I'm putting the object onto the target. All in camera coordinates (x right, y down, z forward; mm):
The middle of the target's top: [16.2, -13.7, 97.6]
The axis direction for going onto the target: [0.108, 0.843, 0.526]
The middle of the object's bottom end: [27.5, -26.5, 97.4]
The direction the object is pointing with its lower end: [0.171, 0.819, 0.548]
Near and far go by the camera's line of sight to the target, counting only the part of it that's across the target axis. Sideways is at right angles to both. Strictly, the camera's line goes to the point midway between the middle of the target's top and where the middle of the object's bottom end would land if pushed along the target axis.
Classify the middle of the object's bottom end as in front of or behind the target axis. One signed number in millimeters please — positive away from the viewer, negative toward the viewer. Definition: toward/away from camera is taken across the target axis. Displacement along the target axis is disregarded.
8.8

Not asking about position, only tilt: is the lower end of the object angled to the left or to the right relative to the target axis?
right

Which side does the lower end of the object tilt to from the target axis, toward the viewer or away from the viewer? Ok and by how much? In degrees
2° away

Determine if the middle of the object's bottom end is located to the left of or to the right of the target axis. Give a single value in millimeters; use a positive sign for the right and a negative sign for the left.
10.9
